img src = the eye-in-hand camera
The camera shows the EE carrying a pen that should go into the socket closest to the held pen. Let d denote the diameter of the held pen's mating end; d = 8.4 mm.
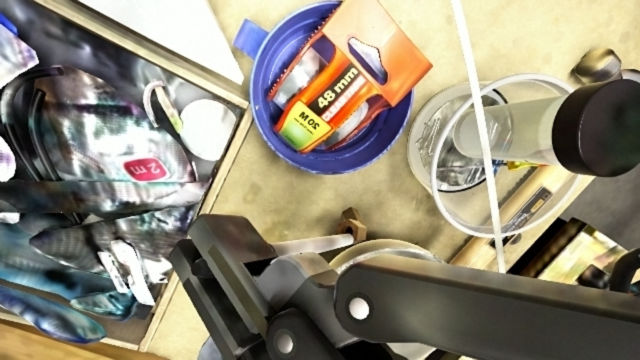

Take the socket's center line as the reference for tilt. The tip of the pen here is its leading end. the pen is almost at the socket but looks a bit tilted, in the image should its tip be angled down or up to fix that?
its tip should be angled down.
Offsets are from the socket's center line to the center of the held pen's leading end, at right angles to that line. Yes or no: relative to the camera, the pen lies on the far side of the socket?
No
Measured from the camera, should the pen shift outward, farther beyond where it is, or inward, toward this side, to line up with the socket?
Outward
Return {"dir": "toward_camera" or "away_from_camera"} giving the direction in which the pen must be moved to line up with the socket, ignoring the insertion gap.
{"dir": "away_from_camera"}
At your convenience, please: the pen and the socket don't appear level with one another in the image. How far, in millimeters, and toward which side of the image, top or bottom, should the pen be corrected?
Toward the top, 5.6 mm
